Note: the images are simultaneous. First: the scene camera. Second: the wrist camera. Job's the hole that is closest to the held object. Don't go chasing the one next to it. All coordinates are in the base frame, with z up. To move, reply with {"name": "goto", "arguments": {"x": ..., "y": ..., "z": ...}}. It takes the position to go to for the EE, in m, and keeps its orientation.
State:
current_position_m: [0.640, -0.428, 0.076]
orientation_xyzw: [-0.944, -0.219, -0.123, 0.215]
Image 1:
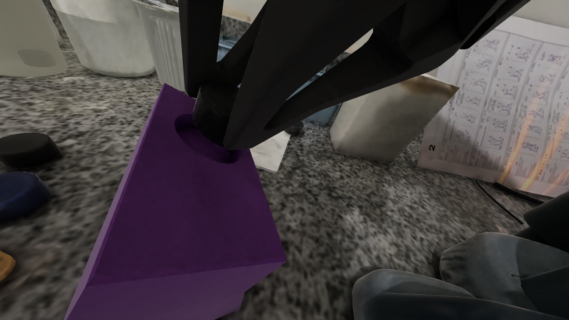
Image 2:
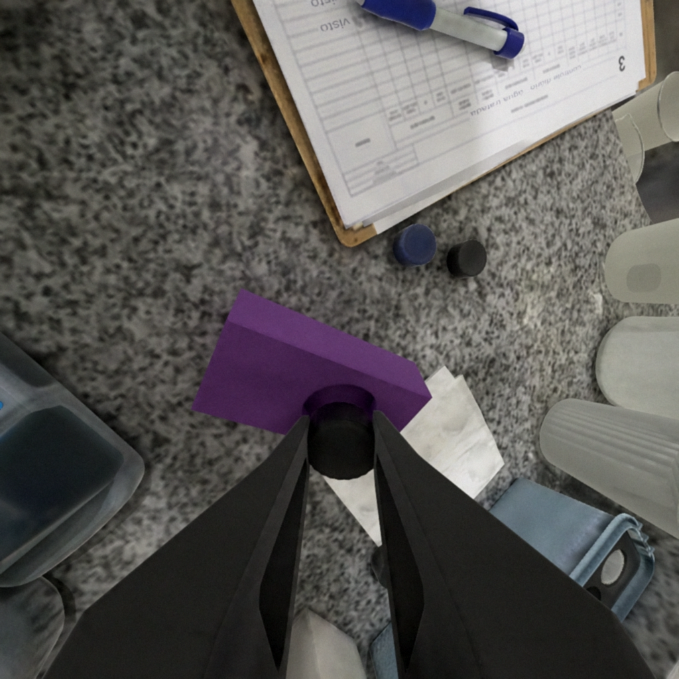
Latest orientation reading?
[-0.944, -0.219, -0.123, 0.215]

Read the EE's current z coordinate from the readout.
0.076 m

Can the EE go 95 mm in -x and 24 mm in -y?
{"name": "goto", "arguments": {"x": 0.545, "y": -0.452, "z": 0.076}}
